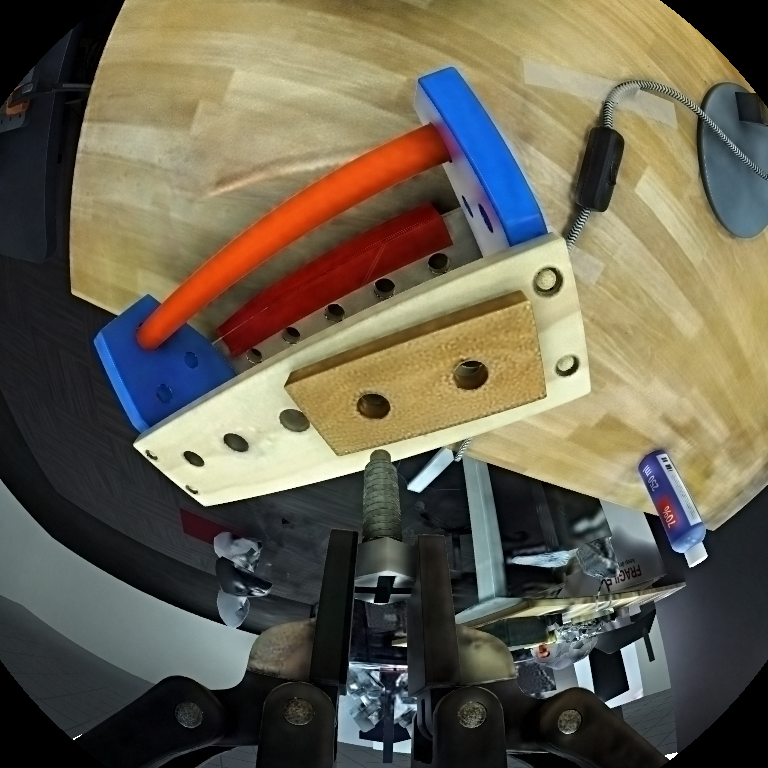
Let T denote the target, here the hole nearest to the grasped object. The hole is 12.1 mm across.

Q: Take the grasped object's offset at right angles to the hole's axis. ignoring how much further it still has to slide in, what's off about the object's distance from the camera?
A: it's too far
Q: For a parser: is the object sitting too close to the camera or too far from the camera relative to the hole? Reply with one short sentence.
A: It is too far from the camera.
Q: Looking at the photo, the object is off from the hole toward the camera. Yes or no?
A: No
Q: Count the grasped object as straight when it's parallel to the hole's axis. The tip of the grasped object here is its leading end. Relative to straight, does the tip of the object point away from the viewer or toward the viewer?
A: away
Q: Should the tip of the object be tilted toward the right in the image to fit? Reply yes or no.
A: yes
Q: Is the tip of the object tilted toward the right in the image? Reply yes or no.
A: no
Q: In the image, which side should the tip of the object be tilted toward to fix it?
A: Right
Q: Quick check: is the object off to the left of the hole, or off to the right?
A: It's off to the right.
